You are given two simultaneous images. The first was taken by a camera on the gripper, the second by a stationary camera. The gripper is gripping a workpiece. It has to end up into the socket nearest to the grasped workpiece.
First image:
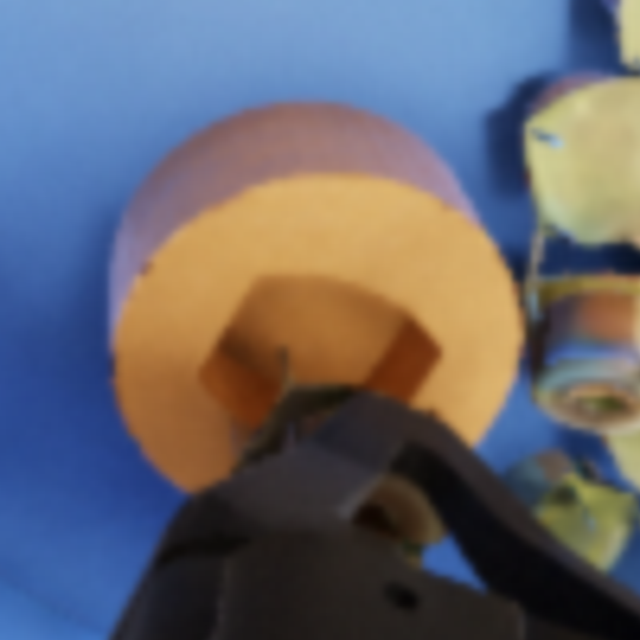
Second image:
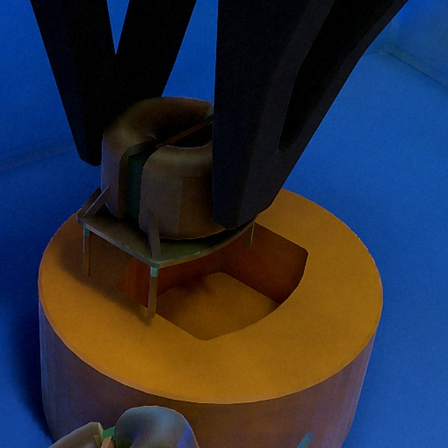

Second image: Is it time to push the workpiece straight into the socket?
No. Move the workpiece 9.0 mm to the right. Then guide it straight in.
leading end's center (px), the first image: (334, 417)
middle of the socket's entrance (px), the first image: (321, 365)
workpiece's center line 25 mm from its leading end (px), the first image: (359, 517)
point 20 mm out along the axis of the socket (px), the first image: (342, 441)
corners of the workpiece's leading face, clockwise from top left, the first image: (281, 343), (438, 408), (383, 483), (229, 424)
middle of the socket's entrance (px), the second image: (217, 268)
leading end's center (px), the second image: (170, 259)
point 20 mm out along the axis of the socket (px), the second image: (227, 184)
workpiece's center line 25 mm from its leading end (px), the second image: (180, 148)
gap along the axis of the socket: 2.0 mm
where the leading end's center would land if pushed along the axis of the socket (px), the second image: (170, 267)
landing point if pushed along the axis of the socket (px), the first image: (332, 409)
